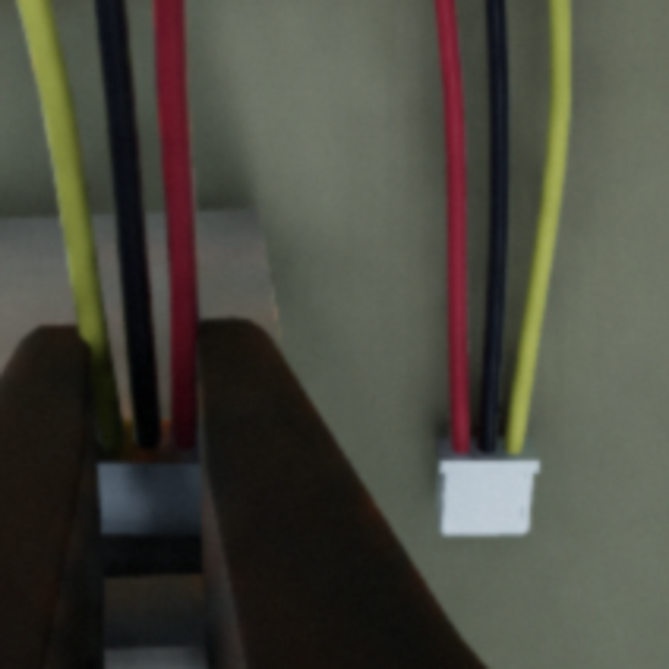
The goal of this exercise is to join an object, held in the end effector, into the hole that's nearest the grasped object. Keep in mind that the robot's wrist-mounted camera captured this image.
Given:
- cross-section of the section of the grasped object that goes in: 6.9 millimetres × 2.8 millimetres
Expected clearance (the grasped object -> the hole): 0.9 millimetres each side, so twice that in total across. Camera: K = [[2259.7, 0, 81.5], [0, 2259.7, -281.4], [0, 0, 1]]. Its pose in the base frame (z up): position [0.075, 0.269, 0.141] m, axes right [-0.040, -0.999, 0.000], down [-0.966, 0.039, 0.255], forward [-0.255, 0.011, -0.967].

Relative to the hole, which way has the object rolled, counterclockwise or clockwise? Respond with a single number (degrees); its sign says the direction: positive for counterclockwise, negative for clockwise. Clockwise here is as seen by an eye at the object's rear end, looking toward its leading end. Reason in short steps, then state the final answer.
Across its leading end, its midline runs from [90, 515] to [212, 516]
Matched to the hole, that would run from [90, 518] to [212, 513]
So it's rolled about 4° clockwise
Answer: -4

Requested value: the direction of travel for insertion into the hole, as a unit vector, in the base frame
[-1.00, 0.00, 0.00]

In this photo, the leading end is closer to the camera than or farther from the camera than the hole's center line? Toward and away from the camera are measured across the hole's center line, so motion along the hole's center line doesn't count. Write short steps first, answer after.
Leading end at [151, 516], hole at [154, 548]
Gap along the axis ≈ 3.2 mm
Pushed straight in, it lands at [153, 570]
Its miss has a component of 22.6 px closer to the camera
Scale that way ≈ 11.87 px/mm
Offset = 22.6 / 11.87 = 1.9 mm
Answer: Closer

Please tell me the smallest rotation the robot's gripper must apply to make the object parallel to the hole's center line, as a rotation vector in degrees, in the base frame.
[0, 22, 0]

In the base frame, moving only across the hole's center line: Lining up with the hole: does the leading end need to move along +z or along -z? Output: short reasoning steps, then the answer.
Move right ≈ 0.1 mm, along [0.00, -1.00, 0.01]
Move farther from the camera ≈ 1.9 mm, along [0.00, -0.01, -1.00]
z: 0.1 × 0.01 + 1.9 × -1.0 = -1.9 mm
Answer: -z

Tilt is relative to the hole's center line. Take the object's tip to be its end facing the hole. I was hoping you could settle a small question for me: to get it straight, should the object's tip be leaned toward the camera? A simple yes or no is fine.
Yes

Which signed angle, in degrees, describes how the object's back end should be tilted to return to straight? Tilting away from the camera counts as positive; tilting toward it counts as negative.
+22°
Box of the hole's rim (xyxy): [71, 518, 241, 578]
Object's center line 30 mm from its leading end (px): [134, 103]
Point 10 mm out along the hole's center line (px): [148, 377]
